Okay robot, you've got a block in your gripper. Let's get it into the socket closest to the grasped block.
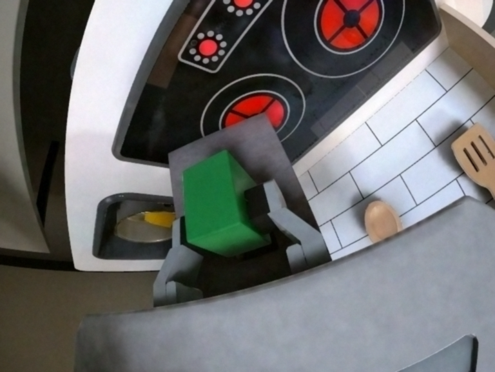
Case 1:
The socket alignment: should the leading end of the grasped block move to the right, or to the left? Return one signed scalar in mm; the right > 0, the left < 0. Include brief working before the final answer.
Leading end at x=243, y=219, socket at x=249, y=227
Gap along the axis ≈ 17.3 mm
Pushed straight in, it lands at x=250, y=227
Its miss has a component of 1.1 px to the right
Scale that way ≈ 1.55 px/mm
Offset = 1.1 / 1.55 = 0.7 mm
Answer: -0.7
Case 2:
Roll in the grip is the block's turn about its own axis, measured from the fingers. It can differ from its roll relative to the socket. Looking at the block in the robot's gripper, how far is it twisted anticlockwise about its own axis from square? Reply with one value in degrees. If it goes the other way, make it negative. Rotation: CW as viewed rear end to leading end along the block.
-1
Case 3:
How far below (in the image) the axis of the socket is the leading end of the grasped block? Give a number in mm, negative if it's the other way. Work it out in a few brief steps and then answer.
Leading end at x=243, y=219, socket at x=249, y=227
Gap along the axis ≈ 17.3 mm
Pushed straight in, it lands at x=250, y=227
Its miss has a component of 0.2 px toward the bottom of the picture
Scale that way ≈ 1.53 px/mm
Offset = 0.2 / 1.53 = 0.1 mm
Answer: 0.1
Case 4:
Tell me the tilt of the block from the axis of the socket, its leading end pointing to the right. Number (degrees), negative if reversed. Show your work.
Leading end at x=243, y=219
30 mm back along its center line: x=214, y=199
If it were straight, that would be at x=224, y=200
The difference has a component of 10.5 px to the left
At about 2.08 px/mm, that's 10.5 / 2.08 = 5.0 mm
Its rear end leans asin(5.0 / 30) = 10° that way, so its leading end points to the right
Answer: 10
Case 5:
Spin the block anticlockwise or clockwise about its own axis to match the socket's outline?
anticlockwise
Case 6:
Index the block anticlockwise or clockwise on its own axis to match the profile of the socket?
anticlockwise
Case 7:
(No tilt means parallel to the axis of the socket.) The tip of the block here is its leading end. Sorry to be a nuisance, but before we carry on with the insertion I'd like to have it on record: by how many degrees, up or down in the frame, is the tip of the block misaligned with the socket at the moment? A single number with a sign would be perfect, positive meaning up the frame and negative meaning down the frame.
-2°
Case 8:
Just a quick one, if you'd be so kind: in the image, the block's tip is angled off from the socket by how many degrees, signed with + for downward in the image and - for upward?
+2°
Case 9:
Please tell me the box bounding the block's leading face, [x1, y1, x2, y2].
[218, 183, 272, 258]
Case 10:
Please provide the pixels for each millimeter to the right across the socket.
1.5
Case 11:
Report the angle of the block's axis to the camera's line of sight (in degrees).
32
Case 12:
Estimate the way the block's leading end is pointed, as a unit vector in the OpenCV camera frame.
[0.41, 0.43, 0.80]
